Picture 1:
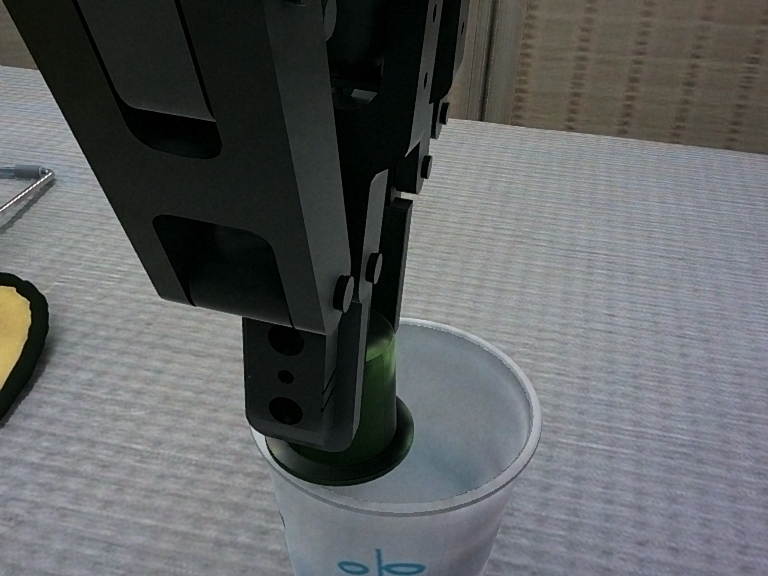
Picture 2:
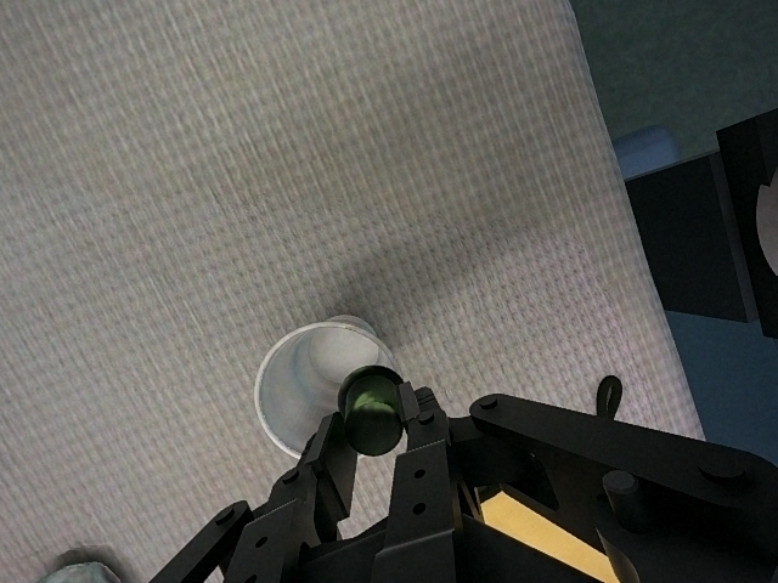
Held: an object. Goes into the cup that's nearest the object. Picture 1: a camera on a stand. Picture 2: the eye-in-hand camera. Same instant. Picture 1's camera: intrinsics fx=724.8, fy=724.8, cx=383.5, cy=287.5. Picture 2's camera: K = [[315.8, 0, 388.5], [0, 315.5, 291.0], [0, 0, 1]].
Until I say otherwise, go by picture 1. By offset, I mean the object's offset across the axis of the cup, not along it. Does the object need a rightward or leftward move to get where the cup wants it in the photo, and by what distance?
Rightward, 13.0 mm
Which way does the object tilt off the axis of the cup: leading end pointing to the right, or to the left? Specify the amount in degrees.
0 degrees
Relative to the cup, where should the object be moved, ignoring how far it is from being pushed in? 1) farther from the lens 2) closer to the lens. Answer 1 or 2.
1
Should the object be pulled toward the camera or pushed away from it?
pushed
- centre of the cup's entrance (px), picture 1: (394, 397)
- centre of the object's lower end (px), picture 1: (339, 430)
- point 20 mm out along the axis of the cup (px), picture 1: (398, 333)
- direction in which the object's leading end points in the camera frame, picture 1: [-0.03, 0.85, 0.53]
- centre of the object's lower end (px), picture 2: (373, 399)
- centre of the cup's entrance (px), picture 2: (330, 395)
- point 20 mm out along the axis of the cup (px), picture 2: (324, 415)
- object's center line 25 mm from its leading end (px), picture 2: (374, 425)
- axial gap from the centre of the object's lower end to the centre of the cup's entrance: 3.9 mm
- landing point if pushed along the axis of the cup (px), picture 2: (373, 395)
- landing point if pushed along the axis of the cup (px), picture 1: (339, 443)
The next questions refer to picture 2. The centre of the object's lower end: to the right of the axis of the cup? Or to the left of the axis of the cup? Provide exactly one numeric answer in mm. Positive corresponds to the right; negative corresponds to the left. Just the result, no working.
21.1
